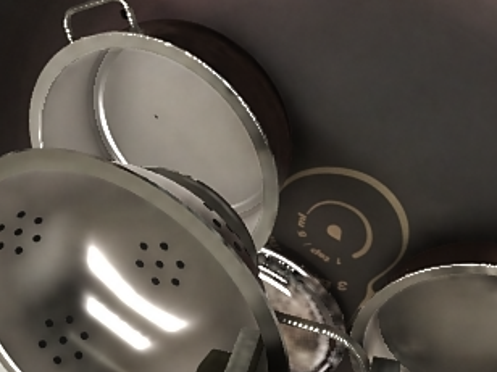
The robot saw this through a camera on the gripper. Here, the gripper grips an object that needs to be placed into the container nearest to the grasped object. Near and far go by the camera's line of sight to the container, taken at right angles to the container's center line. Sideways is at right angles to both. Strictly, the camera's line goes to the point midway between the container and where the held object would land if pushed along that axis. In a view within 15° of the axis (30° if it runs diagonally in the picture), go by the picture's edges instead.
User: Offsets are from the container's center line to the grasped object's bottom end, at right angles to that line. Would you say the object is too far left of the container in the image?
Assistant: No
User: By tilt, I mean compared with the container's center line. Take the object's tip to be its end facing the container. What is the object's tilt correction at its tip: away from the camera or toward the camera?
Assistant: The tip needs 5° toward the camera.
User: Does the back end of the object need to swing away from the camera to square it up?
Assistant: Yes
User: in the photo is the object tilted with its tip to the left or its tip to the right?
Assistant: right
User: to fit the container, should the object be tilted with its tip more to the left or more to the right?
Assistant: left
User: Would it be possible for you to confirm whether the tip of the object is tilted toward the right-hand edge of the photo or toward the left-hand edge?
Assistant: It is tilted toward the right-hand edge.
